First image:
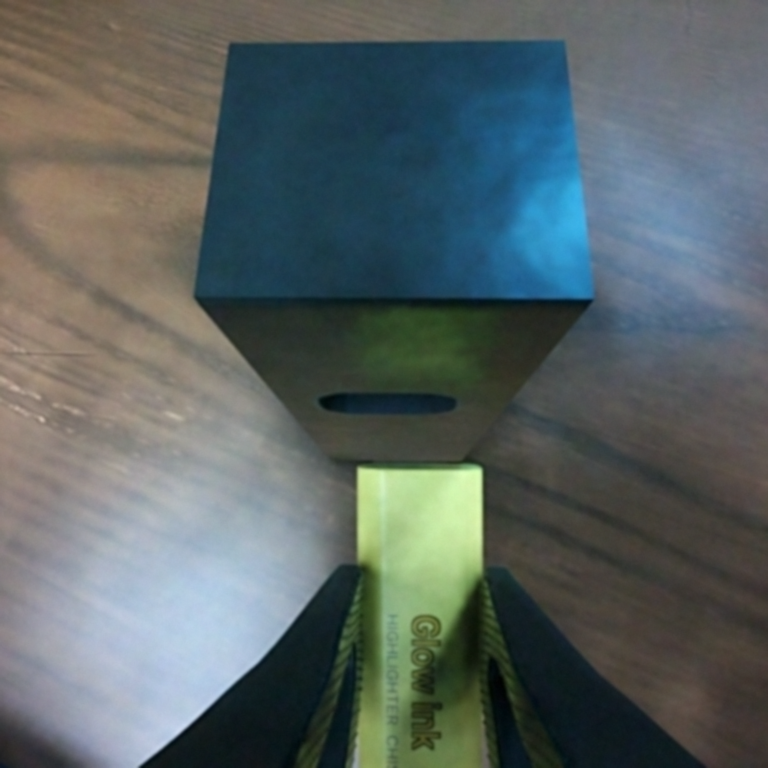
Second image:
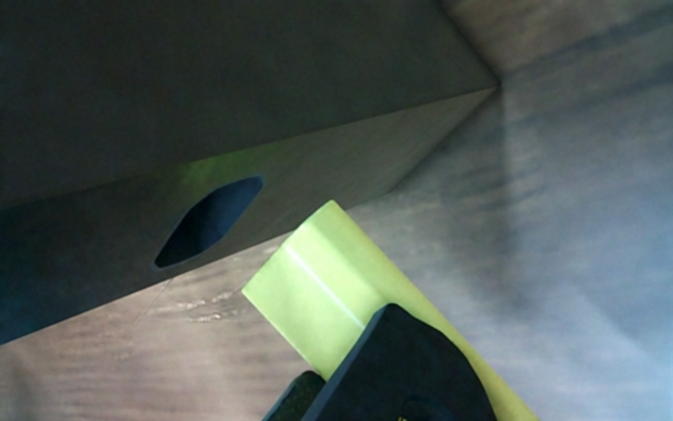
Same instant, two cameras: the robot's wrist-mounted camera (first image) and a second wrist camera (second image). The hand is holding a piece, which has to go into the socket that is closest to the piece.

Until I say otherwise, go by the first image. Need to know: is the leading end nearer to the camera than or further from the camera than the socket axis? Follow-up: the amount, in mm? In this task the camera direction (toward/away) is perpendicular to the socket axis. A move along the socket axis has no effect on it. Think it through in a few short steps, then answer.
The first image: leading end at (419, 466), socket at (387, 404)
The second image: leading end at (285, 246), socket at (208, 224)
Let g be the gap along the axis, d the offset away from the first image's camera, and s the offset to the right in the first image
s ≈ 6.2 mm
In the first image it looks 12.0 mm out along the axis: 0.97 g + 0.25 d - 0.01 s = 12.0
In the second image it looks 8.7 mm across the axis (right is positive): 0.8 d + 0.6 s = 8.7
Solving: g = 10.8 mm, d = 6.2 mm
=> 6.2 mm further
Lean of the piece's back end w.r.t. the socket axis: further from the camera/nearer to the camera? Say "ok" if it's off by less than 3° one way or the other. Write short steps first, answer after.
If it were straight, the piece would be seen about 82° from end-on
It's seen about 95° from end-on
Its back end leans 95 - 82 = 13° further from the camera, so its leading end points nearer to the camera
=> Further
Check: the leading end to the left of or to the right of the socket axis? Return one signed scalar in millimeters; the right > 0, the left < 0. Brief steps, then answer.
Leading end at (419, 466), socket at (387, 404)
Gap along the axis ≈ 10.8 mm
Pushed straight in, it lands at (419, 412)
Its miss has a component of 31.7 px to the right
Scale that way ≈ 5.08 px/mm
Offset = 31.7 / 5.08 = 6.2 mm
=> 6.2
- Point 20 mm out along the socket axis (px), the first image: (385, 512)
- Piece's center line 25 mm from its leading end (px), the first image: (419, 596)
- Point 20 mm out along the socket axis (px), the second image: (270, 322)
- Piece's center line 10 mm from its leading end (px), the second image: (326, 290)
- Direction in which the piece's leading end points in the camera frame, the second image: [-0.69, -0.72, 0.06]
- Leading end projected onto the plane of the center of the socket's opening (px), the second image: (250, 195)
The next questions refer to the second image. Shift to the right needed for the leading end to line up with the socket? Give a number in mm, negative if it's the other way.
-8.7
